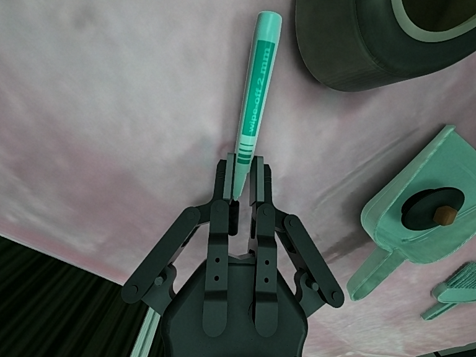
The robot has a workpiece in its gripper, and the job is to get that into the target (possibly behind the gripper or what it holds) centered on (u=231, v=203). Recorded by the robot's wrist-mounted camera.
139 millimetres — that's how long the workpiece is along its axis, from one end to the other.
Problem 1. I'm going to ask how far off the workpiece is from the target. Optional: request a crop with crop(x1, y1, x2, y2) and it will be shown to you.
crop(190, 140, 290, 240)
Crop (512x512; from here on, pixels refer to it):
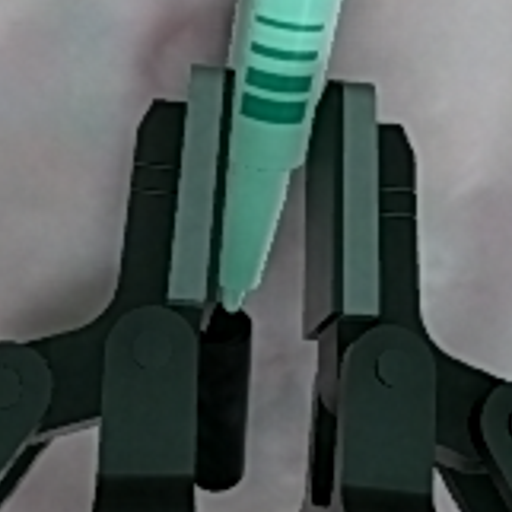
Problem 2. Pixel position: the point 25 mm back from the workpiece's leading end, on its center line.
[250, 204]
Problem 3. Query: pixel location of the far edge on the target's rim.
[213, 307]
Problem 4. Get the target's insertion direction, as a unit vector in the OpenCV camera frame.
[0.00, 0.88, 0.48]
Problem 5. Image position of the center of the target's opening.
[213, 325]
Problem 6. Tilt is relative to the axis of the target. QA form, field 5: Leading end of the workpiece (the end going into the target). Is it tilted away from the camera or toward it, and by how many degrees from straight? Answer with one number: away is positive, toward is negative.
3°
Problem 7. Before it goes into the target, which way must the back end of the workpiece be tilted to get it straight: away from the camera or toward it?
The back end must be tilted 3° away from the camera.
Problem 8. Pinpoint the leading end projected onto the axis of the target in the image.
[213, 299]
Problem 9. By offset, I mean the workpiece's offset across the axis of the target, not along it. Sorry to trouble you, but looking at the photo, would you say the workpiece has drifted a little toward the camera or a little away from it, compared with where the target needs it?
toward
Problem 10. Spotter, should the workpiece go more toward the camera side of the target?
No
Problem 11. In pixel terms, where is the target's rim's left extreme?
[184, 325]
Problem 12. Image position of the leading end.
[230, 309]
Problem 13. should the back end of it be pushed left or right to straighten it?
left
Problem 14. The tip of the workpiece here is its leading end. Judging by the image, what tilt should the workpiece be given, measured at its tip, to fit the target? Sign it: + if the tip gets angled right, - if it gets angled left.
9°
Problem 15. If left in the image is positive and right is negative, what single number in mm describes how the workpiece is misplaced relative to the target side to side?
-3.4 mm
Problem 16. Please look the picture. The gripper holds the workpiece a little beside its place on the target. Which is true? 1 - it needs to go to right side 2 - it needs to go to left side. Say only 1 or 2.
2
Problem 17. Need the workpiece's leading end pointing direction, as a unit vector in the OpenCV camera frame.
[-0.16, 0.85, 0.51]
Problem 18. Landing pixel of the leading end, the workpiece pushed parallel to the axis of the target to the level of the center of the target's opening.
[230, 335]
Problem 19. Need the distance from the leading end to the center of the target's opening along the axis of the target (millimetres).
6.6
